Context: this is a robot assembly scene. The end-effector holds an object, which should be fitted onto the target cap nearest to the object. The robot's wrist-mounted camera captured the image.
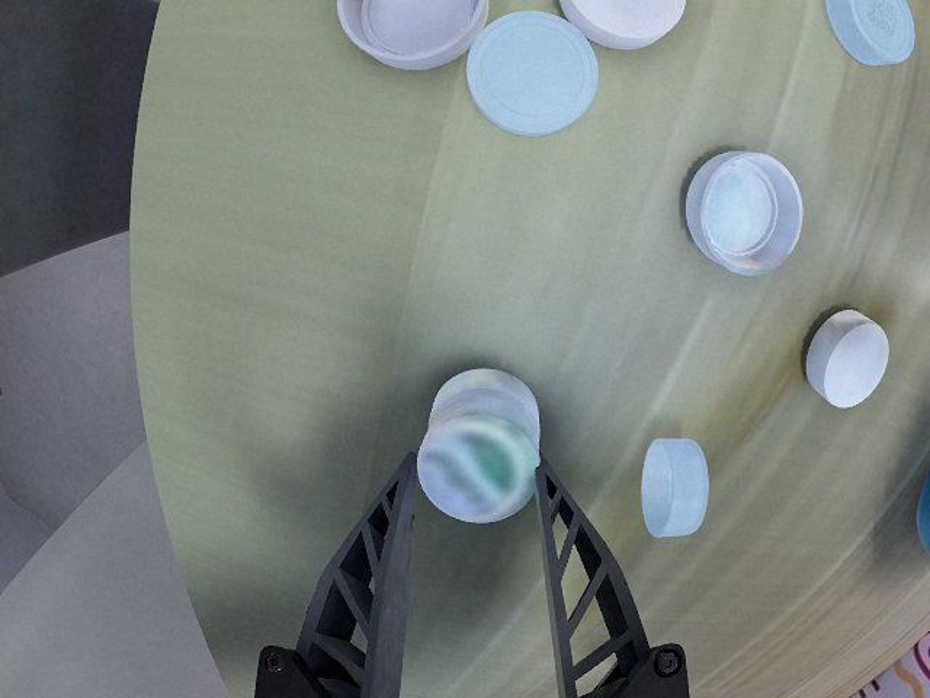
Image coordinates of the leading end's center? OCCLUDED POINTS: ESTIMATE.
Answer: [481, 449]
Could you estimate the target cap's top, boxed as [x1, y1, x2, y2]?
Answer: [427, 388, 539, 480]
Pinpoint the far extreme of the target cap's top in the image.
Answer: [479, 480]
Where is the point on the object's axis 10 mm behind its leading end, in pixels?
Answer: [479, 464]
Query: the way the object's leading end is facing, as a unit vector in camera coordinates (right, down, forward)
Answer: [0.10, -0.20, 0.97]
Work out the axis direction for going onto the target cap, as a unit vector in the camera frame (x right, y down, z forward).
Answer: [0.09, -0.40, 0.91]
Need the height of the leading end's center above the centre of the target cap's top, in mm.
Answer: 6.5
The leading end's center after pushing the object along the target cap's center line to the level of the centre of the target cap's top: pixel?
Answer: [483, 436]
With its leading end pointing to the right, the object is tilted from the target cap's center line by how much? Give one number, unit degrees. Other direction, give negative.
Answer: +2
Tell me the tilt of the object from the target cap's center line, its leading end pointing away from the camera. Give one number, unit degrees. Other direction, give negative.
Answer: +12
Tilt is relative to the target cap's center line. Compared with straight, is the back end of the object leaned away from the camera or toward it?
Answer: Toward the camera
